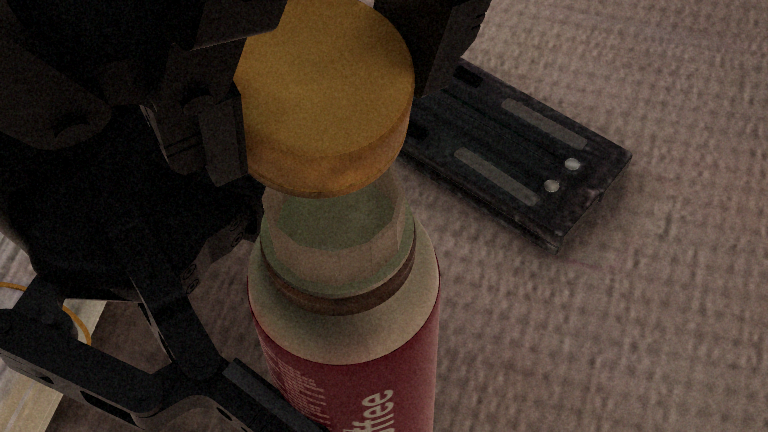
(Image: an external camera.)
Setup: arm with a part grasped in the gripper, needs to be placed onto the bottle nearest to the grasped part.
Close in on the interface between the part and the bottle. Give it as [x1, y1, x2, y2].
[50, 0, 450, 400]
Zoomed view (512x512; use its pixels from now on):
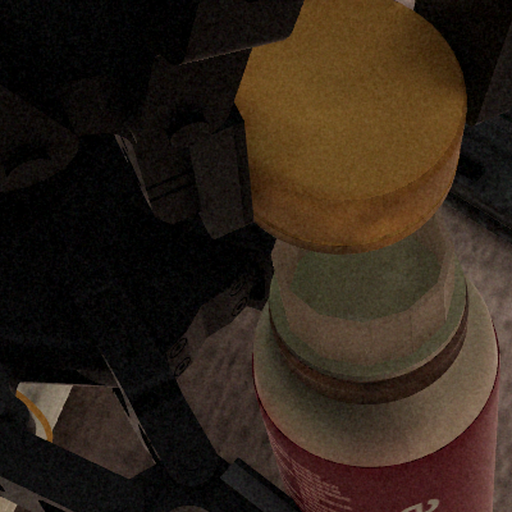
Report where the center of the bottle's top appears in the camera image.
(363, 250)
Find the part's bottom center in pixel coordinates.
(339, 145)
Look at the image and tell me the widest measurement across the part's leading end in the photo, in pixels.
239 px
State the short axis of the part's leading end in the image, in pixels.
209 px
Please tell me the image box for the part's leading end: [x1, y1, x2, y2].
[219, 45, 457, 254]
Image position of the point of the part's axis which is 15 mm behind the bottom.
(341, 99)
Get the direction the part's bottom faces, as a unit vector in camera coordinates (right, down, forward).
[-0.09, 0.38, 0.92]
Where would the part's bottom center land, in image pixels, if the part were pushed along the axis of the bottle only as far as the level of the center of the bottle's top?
(351, 240)
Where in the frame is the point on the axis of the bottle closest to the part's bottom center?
(352, 157)
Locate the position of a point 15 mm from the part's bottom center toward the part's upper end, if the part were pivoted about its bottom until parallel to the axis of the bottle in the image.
(331, 83)
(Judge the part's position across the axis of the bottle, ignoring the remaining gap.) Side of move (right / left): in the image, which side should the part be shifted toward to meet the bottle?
Right
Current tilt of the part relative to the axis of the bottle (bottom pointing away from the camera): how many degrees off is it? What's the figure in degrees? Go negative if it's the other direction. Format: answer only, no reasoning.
12.1
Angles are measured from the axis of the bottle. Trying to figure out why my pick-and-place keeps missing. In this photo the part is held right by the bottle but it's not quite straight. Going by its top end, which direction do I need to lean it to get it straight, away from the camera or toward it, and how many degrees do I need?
Away from the camera, 12.1°
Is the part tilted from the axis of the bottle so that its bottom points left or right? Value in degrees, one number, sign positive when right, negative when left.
-4.8
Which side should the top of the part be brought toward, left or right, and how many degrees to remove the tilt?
Left, 4.8°
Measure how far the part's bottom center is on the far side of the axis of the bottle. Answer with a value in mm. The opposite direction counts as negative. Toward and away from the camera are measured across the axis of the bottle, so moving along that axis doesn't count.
3
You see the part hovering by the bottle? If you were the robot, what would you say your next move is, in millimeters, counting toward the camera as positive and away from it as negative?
+3 mm
